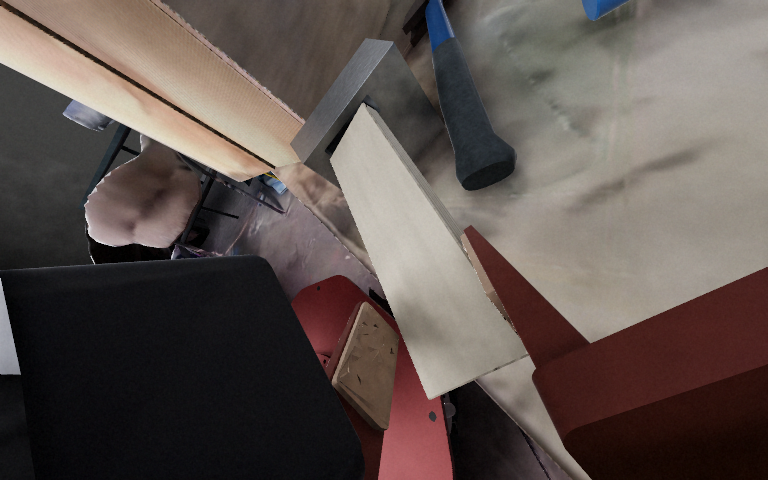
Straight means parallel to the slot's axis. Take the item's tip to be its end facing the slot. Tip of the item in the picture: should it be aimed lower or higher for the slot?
lower

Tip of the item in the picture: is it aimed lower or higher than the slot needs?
higher

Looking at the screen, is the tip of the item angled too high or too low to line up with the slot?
Too high

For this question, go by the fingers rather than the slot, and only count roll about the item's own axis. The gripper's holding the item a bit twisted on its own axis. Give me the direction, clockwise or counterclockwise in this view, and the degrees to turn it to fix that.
Clockwise, 15.6°

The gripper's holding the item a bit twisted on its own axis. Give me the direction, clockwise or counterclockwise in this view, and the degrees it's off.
Counterclockwise, 15.6°

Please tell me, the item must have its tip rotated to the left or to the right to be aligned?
To the left.

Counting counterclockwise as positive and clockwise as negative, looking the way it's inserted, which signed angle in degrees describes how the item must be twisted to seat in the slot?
-15.2°

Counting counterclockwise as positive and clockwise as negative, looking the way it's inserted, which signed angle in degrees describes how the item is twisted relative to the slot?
15.2°

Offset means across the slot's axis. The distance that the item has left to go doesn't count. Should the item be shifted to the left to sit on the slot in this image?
No

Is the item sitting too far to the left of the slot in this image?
Yes
